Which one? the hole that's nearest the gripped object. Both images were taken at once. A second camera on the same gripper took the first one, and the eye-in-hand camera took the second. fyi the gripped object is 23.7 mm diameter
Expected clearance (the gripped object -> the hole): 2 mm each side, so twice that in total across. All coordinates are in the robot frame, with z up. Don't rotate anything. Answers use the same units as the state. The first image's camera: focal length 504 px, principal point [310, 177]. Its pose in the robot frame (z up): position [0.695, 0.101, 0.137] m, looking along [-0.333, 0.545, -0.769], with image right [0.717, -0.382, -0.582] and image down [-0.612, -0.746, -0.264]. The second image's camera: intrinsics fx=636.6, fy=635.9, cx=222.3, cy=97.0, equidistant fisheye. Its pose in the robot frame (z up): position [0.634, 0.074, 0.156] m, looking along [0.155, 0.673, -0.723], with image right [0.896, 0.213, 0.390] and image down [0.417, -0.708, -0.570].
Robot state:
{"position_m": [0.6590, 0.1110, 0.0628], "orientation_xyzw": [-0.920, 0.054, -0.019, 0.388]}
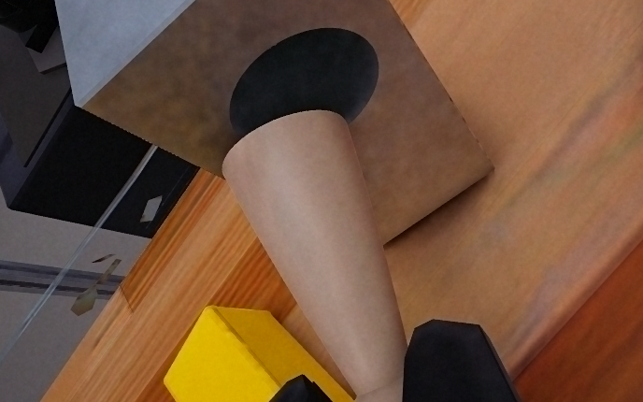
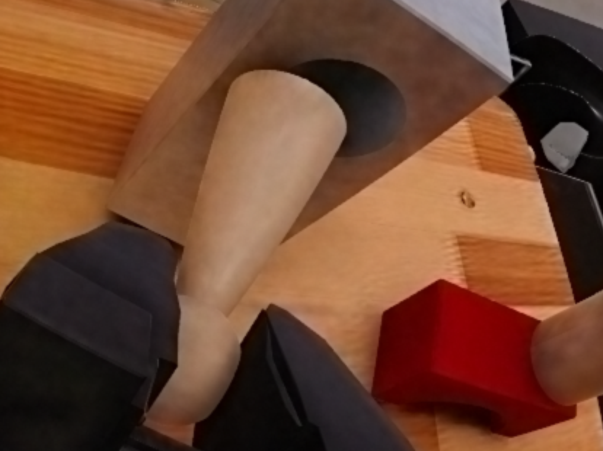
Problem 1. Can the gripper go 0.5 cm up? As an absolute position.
[0.6590, 0.1110, 0.0678]
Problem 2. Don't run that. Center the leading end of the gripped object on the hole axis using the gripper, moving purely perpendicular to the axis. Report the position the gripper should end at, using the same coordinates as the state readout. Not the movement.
[0.6682, 0.1110, 0.0650]
